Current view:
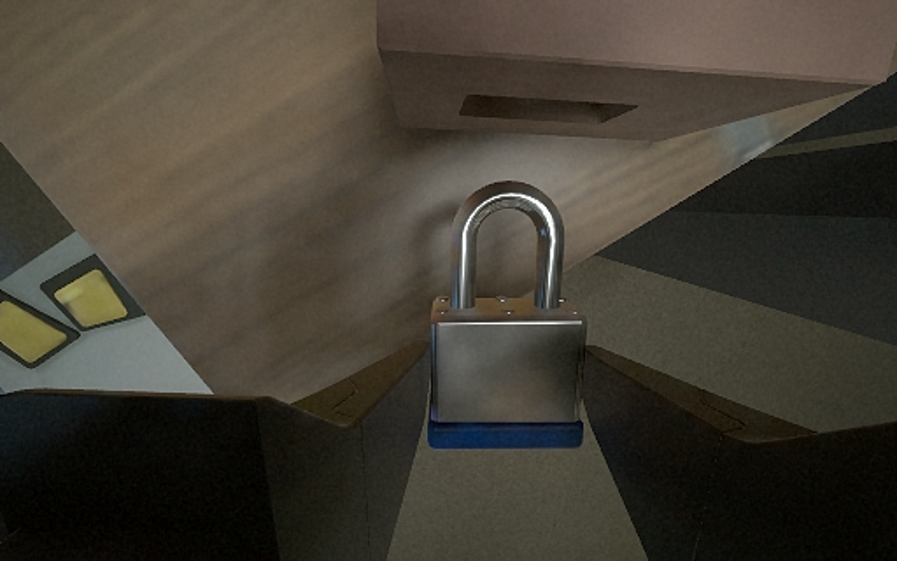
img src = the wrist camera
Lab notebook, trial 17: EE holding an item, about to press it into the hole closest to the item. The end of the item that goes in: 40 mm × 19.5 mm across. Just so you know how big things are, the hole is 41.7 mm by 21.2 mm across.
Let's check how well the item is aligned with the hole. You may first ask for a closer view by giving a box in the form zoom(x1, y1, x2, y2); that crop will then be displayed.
zoom(260, 0, 780, 520)
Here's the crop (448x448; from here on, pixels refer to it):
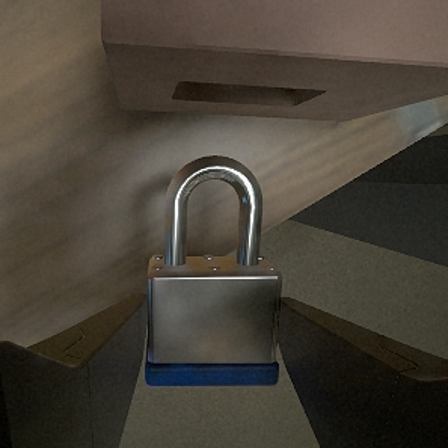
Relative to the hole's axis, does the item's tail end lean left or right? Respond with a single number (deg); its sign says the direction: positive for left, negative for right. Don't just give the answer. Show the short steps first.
Leading end at (215, 155)
50 mm back along its center line: (209, 312)
If it were straight, that would be at (204, 312)
The difference has a component of 5.3 px right
At about 3.08 px/mm, that's 5.3 / 3.08 = 1.7 mm
Its tail end leans asin(1.7 / 50) = 2° that way, so its leading end points left
Final answer: -2
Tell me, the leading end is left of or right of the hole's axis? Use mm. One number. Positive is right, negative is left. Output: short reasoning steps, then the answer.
Leading end at (215, 155), hole at (243, 95)
Gap along the axis ≈ 18.1 mm
Pushed straight in, it lands at (219, 89)
Its miss has a component of 23.6 px left
Scale that way ≈ 3.49 px/mm
Offset = 23.6 / 3.49 = 6.8 mm
Final answer: -6.8
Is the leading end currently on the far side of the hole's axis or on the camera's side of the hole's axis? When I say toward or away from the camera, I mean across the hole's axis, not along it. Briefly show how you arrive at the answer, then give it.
Leading end at (215, 155), hole at (243, 95)
Gap along the axis ≈ 18.1 mm
Pushed straight in, it lands at (219, 89)
Its miss has a component of 6.2 px towards the camera
Scale that way ≈ 0.9 px/mm
Offset = 6.2 / 0.9 = 6.9 mm
Final answer: Camera's side
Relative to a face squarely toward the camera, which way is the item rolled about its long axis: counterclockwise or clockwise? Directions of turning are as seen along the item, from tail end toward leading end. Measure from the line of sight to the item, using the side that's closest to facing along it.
Clockwise
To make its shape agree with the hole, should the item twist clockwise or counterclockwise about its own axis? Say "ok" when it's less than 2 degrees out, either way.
Clockwise
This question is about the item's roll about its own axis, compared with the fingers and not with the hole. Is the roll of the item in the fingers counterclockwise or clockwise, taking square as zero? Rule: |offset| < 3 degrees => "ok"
Clockwise
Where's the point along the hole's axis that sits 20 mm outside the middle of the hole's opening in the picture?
(237, 163)
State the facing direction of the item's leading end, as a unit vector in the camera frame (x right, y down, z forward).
[0.00, -0.98, -0.21]
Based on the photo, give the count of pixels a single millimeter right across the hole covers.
3.4
